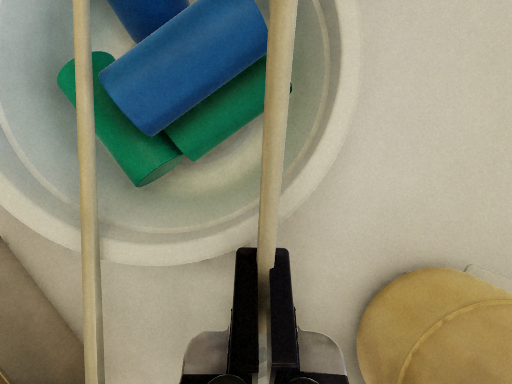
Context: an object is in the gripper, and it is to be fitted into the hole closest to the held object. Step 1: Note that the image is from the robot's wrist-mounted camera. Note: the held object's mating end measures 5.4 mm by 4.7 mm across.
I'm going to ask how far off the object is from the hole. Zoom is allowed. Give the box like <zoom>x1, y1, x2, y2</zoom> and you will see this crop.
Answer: <zoom>190, 254, 320, 384</zoom>
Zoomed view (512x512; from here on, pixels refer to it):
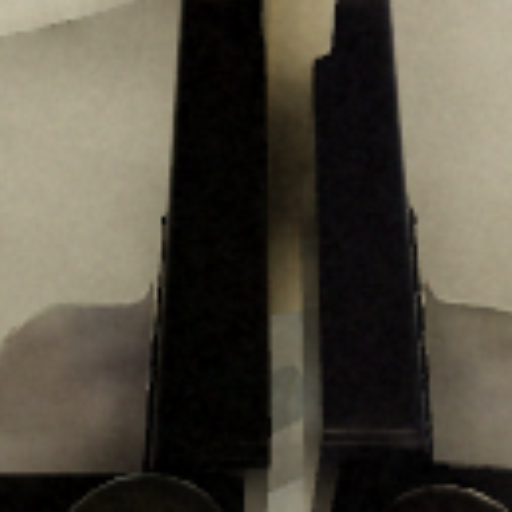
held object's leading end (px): (278, 294)
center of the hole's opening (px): (279, 399)
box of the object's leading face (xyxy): [248, 270, 308, 318]
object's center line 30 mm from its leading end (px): (292, 82)
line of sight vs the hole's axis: 37 deg
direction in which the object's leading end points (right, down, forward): [-0.03, 0.84, 0.54]
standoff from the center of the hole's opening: 14.6 mm
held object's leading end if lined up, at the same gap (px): (284, 295)
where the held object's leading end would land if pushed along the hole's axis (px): (272, 397)
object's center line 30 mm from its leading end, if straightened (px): (291, 42)
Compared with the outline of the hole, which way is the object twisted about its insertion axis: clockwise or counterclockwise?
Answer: It's twisted clockwise.
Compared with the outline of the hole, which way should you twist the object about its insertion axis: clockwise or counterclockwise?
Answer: Twist it counterclockwise.
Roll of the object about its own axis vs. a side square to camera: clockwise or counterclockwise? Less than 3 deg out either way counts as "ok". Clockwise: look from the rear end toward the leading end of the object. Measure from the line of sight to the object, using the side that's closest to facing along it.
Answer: counterclockwise
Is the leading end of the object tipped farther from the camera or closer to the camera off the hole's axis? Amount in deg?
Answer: farther, 9 deg
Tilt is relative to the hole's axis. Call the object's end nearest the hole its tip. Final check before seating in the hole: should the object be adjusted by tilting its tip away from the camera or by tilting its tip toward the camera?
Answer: It should be adjusted by tilting its tip 9° toward the camera.
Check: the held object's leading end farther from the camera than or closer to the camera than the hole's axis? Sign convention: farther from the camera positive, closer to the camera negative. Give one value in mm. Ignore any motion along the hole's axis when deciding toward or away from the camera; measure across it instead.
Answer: 0.1
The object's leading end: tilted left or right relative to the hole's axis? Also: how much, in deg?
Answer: left, 1 deg
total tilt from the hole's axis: 9 deg
